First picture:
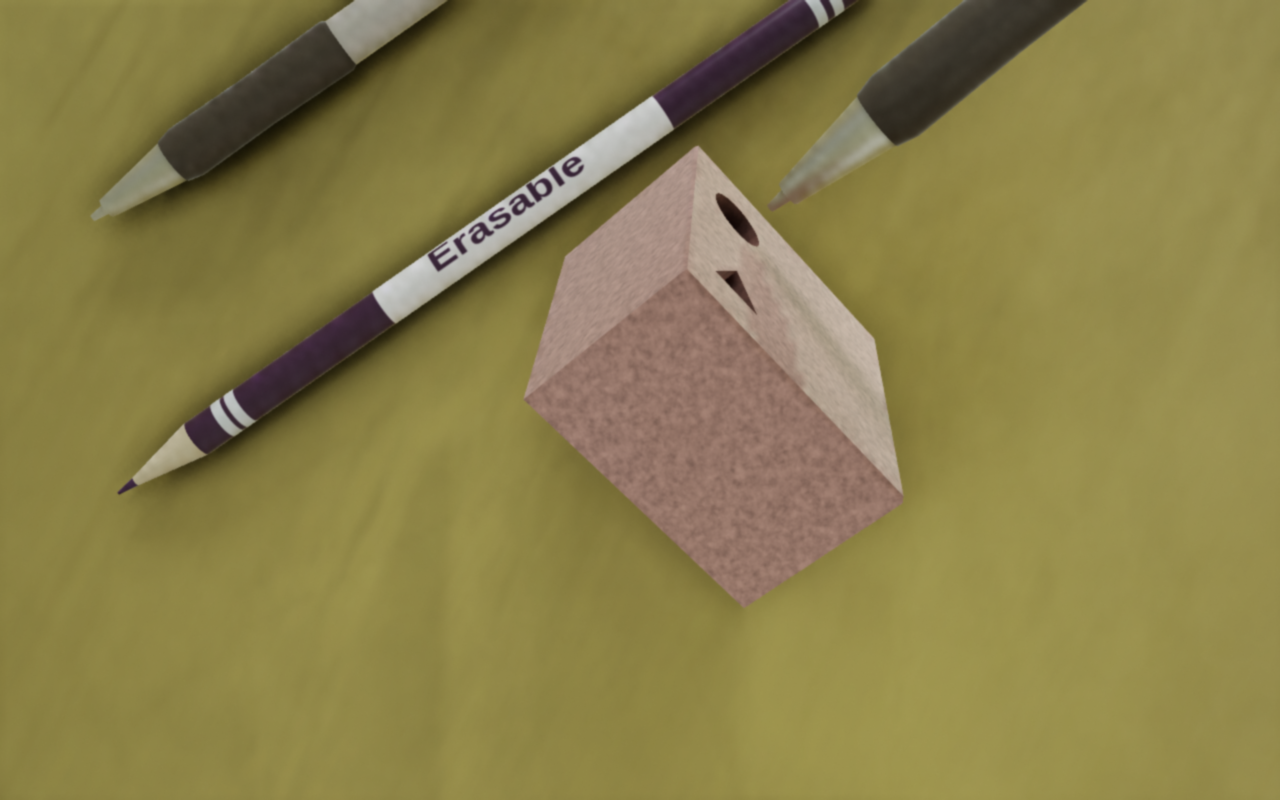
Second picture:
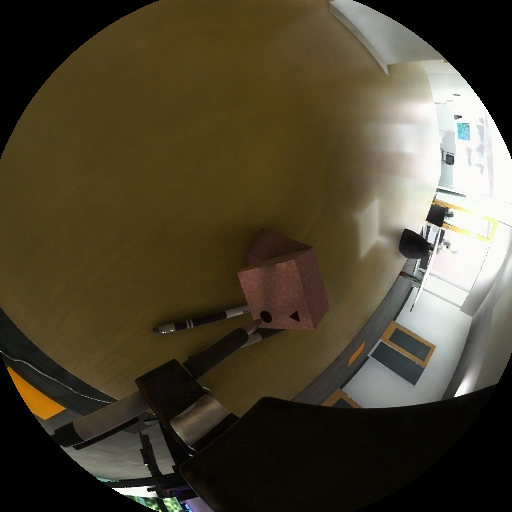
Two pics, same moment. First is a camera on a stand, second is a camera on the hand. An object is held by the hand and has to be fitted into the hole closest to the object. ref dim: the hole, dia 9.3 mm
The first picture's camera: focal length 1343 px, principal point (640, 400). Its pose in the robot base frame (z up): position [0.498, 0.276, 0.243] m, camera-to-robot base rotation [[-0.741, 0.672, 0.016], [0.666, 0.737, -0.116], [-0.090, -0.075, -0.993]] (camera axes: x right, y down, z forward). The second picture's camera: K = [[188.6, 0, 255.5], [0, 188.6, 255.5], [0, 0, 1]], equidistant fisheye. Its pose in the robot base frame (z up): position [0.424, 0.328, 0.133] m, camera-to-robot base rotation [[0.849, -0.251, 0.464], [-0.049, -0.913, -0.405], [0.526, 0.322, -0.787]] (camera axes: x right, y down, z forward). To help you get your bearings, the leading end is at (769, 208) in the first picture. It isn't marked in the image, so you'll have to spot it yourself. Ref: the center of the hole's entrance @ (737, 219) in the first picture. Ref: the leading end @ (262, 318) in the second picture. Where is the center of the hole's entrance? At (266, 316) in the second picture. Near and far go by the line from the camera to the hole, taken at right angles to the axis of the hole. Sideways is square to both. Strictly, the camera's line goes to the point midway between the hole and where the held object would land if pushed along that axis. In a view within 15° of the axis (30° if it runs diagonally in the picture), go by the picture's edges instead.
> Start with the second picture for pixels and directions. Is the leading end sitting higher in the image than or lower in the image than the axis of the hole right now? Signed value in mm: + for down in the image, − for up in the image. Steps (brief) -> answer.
Leading end at (262, 318), hole at (266, 316)
Gap along the axis ≈ 4.8 mm
Pushed straight in, it lands at (267, 315)
Its miss has a component of 0.7 px up in the image
Scale that way ≈ 1.53 px/mm
Offset = 0.7 / 1.53 = 0.5 mm
Answer: -0.5
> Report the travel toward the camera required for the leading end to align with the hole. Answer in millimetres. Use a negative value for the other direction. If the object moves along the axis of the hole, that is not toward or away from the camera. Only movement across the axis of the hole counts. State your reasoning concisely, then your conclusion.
The second picture: leading end at (262, 318), hole at (266, 316)
The first picture: leading end at (769, 208), hole at (737, 219)
Let g be the gap along the axis, d the offset away from the second picture's camera, and s the offset downward in the second picture
s ≈ -0.4 mm
In the second picture it looks 2.4 mm out along the axis: 0.74 g + 0.67 d = 2.4
In the first picture it looks 1.6 mm across the axis (down is positive): -0.72 d - 0.7 s = 1.6
Solving: g = 4.9 mm, d = -1.8 mm
Answer: -1.8
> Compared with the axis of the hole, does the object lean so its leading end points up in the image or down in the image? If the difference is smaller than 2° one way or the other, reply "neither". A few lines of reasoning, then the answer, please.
Leading end at (262, 318)
50 mm back along its center line: (199, 365)
If it were straight, that would be at (199, 365)
The difference has a component of 0.6 px down in the image
At about 2.1 px/mm, that's 0.6 / 2.1 = 0.3 mm
Its back end leans asin(0.3 / 50) = 0° that way
Answer: neither
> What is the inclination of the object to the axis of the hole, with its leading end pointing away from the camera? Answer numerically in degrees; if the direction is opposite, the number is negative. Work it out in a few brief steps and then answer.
Leading end at (262, 318)
50 mm back along its center line: (199, 365)
If it were straight, that would be at (199, 365)
The difference has a component of 0.5 px away from the camera
At about 0.6 px/mm, that's 0.5 / 0.6 = 0.8 mm
Its back end leans asin(0.8 / 50) = 1° that way, so its leading end points toward the camera
Answer: -1
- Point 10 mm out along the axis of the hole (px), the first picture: (793, 174)
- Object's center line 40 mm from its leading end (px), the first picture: (1010, 9)
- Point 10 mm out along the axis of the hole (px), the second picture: (256, 324)
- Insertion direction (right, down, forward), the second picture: [0.61, -0.24, 0.75]
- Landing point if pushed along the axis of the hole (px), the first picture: (743, 229)
